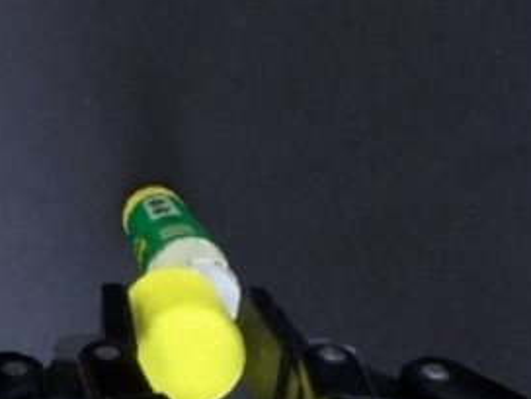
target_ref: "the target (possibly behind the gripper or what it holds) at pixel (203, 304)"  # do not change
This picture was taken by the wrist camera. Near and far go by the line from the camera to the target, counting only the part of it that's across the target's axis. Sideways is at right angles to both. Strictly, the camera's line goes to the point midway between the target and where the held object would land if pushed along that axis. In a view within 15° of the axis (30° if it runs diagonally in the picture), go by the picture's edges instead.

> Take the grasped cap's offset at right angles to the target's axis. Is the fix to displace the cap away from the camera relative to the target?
Yes
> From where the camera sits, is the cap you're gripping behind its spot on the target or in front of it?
In front
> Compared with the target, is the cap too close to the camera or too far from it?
Too close
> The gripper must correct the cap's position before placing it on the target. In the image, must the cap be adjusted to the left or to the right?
To the right
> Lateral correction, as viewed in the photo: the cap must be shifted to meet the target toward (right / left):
Right
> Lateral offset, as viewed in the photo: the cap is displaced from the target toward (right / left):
Left
